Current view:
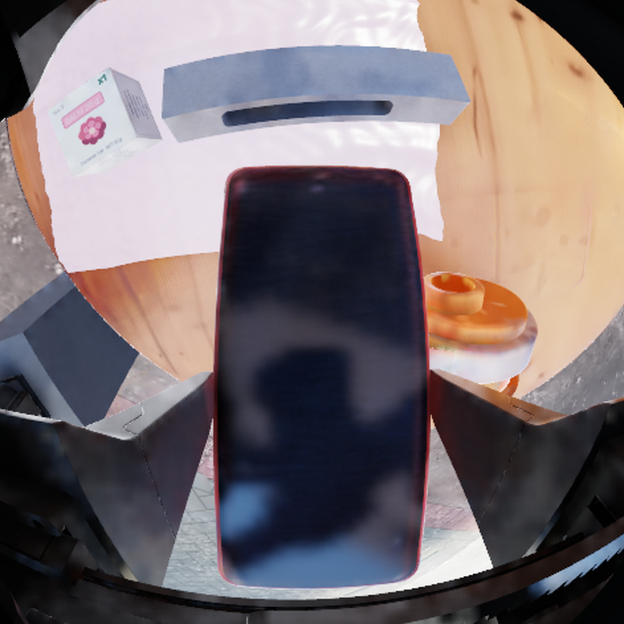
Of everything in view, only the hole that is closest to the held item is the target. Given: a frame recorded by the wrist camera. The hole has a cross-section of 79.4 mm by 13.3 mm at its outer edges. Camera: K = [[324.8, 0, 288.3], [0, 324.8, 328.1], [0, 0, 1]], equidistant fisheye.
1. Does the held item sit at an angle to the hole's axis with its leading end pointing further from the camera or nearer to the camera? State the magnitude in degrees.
further, 14°

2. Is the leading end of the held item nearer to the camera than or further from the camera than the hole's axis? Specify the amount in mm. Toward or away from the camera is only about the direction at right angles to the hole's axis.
further, 1.7 mm

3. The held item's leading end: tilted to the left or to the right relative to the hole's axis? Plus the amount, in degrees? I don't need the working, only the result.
right, 5°

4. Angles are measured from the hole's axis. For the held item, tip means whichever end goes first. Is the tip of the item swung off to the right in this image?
Yes.
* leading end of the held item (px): [318, 169]
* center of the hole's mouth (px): [309, 109]
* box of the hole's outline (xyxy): [221, 100, 392, 125]
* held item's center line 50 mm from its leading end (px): [322, 277]
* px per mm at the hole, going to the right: 2.2
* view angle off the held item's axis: 52°
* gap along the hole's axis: 31.3 mm
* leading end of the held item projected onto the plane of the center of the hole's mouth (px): [308, 111]
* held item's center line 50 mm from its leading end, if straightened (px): [334, 282]
